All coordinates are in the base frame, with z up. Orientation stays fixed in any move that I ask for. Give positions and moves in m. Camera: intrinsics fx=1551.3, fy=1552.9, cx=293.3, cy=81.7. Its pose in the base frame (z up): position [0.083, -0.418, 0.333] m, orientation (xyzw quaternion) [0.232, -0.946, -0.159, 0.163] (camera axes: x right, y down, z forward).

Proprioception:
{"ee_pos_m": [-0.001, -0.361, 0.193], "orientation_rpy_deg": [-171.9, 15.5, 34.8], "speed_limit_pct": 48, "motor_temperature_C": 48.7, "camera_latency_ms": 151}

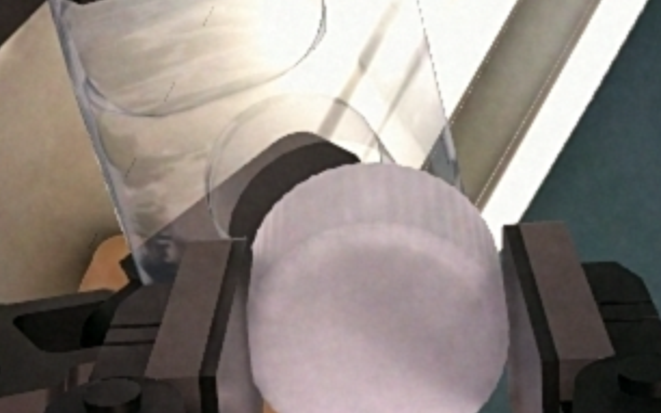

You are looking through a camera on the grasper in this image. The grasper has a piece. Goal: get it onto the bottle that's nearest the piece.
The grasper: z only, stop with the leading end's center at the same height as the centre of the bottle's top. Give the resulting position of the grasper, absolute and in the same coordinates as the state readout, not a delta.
[-0.001, -0.361, 0.166]

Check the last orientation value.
[-171.9, 15.5, 34.8]
